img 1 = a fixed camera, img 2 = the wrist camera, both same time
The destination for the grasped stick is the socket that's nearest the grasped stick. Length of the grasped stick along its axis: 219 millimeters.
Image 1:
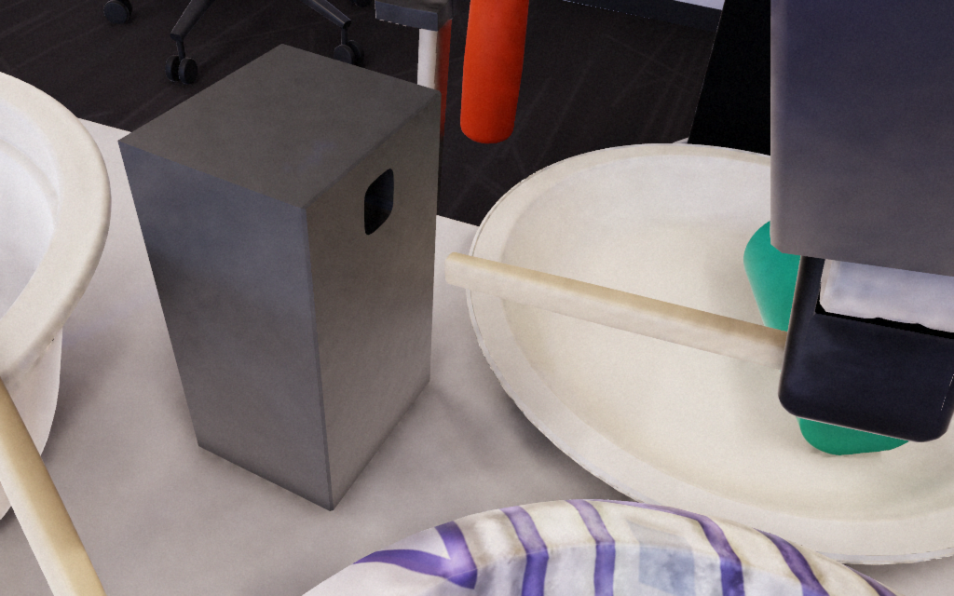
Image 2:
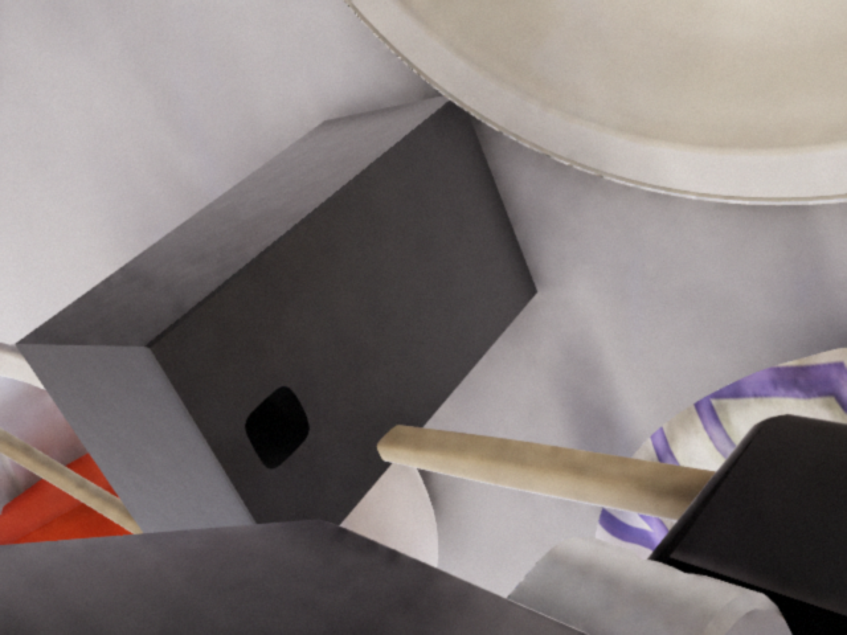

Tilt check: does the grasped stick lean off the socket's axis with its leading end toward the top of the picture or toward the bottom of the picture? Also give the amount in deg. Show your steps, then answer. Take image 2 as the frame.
Leading end at (390, 442)
30 mm back along its center line: (558, 471)
If it were straight, that would be at (574, 461)
The difference has a component of 11.1 px toward the bottom of the picture
At about 8.58 px/mm, that's 11.1 / 8.58 = 1.3 mm
Its tail end leans asin(1.3 / 30) = 2° that way, so its leading end points toward the top of the picture
=> up, 2 degrees
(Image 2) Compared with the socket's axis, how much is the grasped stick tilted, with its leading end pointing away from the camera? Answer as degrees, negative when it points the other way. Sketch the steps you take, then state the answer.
Leading end at (390, 442)
30 mm back along its center line: (558, 471)
If it were straight, that would be at (574, 461)
The difference has a component of 13.8 px nearer to the camera
At about 4.58 px/mm, that's 13.8 / 4.58 = 3.0 mm
Its tail end leans asin(3.0 / 30) = 6° that way, so its leading end points further from the camera
=> 6
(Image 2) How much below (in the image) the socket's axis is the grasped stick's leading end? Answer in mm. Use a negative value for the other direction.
0.5
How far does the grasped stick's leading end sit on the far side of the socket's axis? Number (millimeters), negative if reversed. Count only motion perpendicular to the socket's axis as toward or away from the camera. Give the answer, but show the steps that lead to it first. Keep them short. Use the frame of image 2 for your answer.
Image 2: leading end at (390, 442), socket at (278, 427)
Image 1: leading end at (448, 267), socket at (379, 201)
Let g be the gap along the axis, d the offset away from image 2's camera, and s the offset downward in image 2
s ≈ 0.5 mm
In image 2 it looks 15.6 mm out along the axis: 0.65 g + 0.76 d = 15.6
In image 1 it looks 14.3 mm out along the axis: 0.9 g - 0.03 d - 0.43 s = 14.3
Solving: g = 16.3 mm, d = 6.5 mm
=> 6.5
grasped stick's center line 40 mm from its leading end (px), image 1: (687, 327)
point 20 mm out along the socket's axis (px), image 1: (482, 238)
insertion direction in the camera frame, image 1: [-0.89, -0.34, 0.29]
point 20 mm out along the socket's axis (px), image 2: (377, 437)
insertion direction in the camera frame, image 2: [-0.75, 0.01, 0.66]
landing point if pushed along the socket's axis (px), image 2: (310, 434)
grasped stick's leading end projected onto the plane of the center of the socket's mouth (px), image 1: (365, 236)
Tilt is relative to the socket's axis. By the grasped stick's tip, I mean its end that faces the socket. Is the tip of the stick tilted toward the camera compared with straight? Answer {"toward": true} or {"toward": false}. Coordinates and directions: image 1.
{"toward": false}
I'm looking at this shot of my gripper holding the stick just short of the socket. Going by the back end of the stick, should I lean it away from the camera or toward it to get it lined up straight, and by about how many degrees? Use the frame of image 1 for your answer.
Away from the camera, 2°
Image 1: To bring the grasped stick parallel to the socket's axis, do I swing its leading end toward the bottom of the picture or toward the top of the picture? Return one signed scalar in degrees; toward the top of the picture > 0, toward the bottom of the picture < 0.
6
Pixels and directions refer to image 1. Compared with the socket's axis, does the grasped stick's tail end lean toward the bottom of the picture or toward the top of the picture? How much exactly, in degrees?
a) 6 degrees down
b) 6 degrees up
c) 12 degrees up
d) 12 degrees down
b
